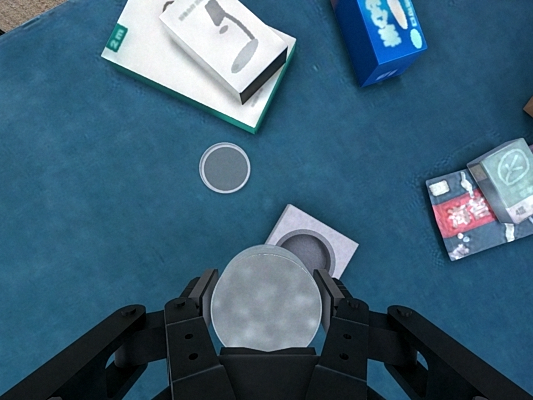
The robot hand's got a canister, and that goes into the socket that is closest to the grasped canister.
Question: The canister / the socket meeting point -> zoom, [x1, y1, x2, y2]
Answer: [200, 150, 430, 380]
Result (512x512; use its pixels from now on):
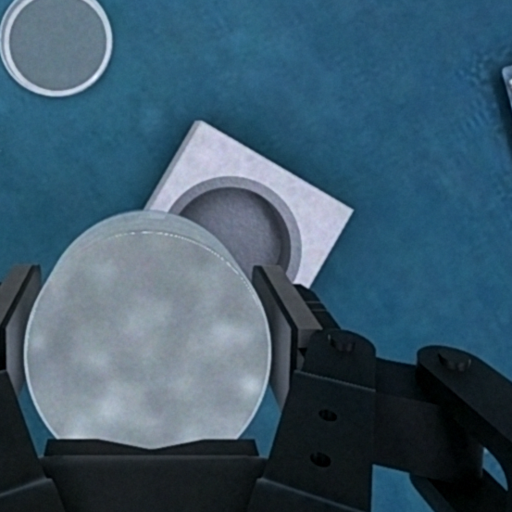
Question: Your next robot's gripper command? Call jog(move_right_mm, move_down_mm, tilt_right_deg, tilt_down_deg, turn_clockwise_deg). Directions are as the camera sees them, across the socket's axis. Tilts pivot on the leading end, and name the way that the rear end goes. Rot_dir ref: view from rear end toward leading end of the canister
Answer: jog(39.0, 6.4, -1, 0, 0)
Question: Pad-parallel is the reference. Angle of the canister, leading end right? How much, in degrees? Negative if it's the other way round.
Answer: 0
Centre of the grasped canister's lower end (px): (146, 307)
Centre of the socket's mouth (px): (229, 248)
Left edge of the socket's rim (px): (168, 248)
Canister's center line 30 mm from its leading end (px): (148, 353)
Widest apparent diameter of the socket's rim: 123 px
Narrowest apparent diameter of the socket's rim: 122 px
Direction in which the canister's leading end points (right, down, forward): [-0.02, 0.02, 1.00]
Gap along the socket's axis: 97.4 mm
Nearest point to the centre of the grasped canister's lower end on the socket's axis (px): (282, 329)
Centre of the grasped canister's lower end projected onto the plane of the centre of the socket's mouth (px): (147, 234)
